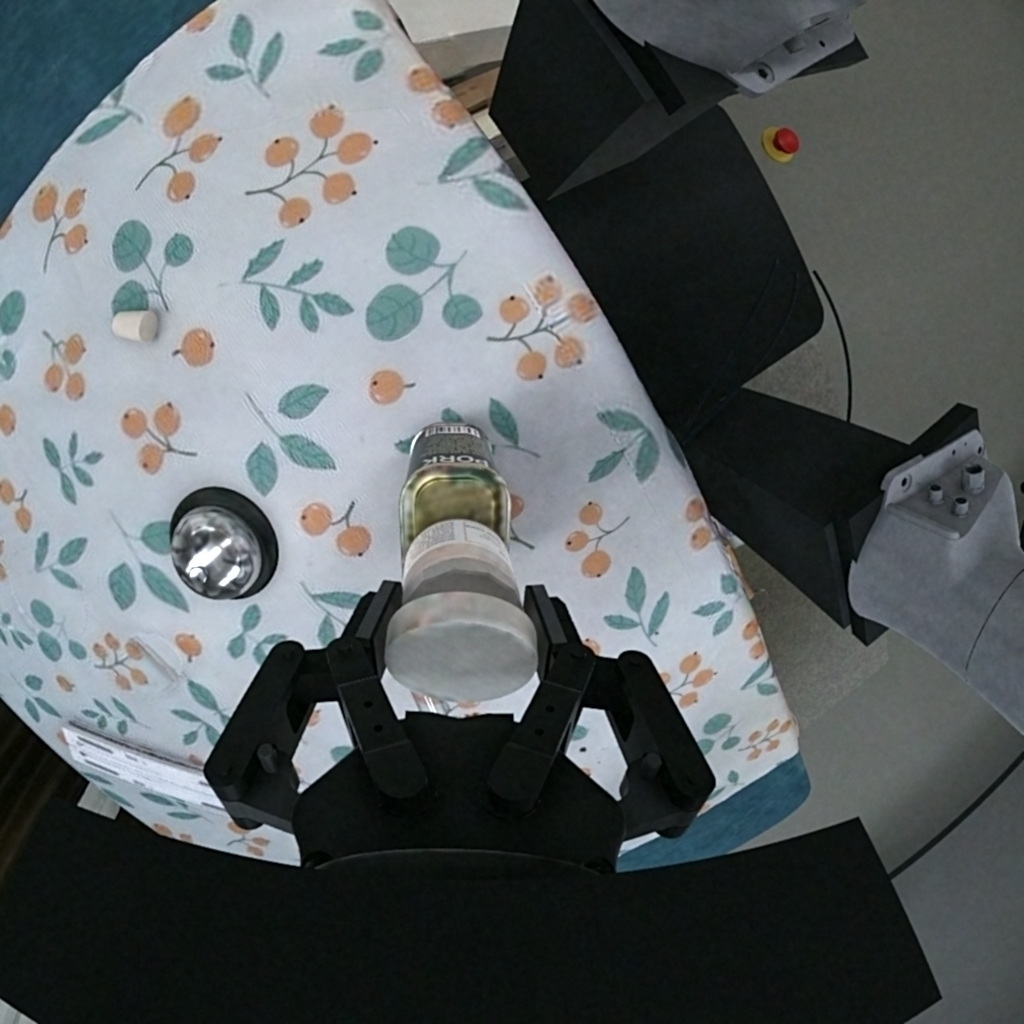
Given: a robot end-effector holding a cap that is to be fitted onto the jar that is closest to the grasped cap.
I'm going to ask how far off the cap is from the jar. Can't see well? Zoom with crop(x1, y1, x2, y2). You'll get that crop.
crop(290, 500, 560, 770)
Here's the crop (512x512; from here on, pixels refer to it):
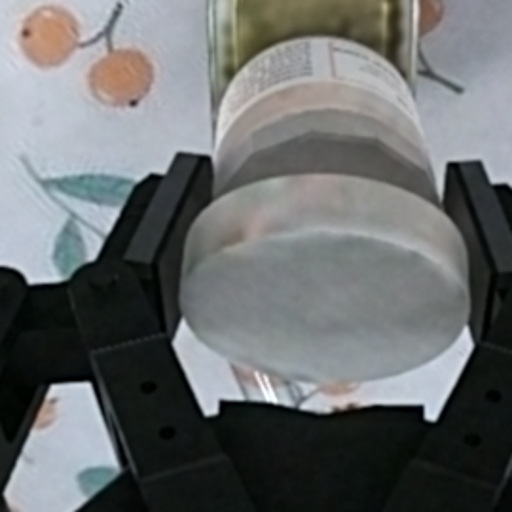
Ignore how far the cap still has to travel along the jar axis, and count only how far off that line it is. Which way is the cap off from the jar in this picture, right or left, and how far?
Left, 0.8 mm
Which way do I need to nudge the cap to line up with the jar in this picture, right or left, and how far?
Right, 0.8 mm
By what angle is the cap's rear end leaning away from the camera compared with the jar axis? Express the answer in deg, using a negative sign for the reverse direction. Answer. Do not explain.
19
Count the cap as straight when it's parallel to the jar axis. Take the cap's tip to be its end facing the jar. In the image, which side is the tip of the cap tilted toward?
Right
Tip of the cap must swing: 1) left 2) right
1
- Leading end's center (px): (325, 263)
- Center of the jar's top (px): (327, 236)
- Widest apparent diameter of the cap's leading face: 282 px
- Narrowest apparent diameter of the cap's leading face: 161 px
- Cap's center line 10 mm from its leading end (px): (324, 306)
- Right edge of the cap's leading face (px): (467, 261)
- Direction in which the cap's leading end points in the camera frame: [-0.04, -0.65, 0.76]
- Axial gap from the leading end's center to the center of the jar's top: 9.8 mm
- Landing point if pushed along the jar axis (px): (323, 235)
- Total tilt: 20 degrees
